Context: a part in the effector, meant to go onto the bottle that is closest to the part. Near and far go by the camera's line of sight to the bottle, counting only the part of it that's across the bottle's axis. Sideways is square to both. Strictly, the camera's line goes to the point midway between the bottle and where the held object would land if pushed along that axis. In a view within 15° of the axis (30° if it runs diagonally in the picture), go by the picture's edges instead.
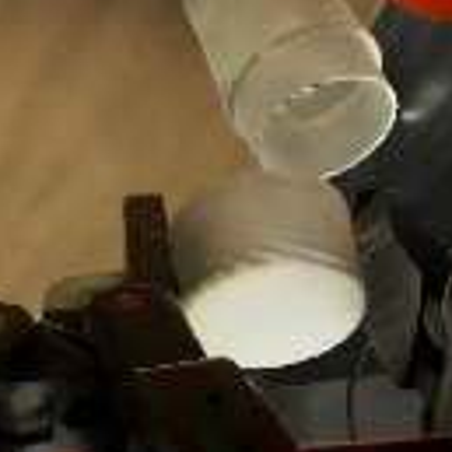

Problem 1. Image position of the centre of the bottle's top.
(327, 132)
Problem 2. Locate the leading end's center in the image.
(258, 230)
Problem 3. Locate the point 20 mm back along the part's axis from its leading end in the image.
(273, 323)
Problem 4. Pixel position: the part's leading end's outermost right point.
(347, 202)
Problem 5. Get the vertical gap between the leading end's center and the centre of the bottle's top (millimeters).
16 mm
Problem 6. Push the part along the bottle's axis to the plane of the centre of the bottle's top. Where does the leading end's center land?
(233, 165)
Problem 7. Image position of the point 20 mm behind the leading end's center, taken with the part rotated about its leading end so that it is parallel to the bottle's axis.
(294, 323)
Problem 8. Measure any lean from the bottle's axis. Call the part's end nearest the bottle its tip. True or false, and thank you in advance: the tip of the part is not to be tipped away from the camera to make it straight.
True
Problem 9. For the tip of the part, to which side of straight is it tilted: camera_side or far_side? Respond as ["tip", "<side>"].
["tip", "far_side"]
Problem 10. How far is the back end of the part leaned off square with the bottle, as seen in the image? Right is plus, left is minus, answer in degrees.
-8.8°
